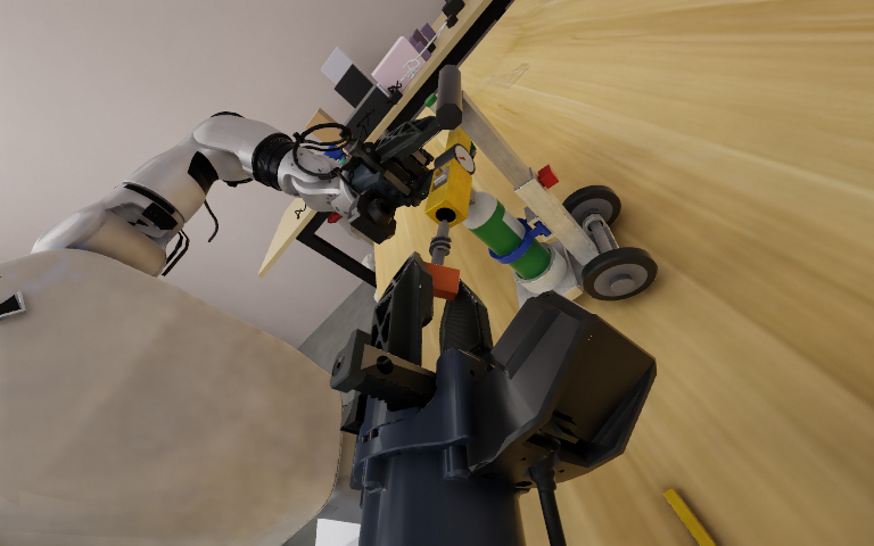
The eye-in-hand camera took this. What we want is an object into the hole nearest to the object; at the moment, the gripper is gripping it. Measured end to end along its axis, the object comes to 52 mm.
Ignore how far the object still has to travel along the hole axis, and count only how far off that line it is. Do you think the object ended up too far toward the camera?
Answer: Yes
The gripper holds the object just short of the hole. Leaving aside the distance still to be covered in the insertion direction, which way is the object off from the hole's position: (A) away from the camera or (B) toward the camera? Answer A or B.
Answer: B
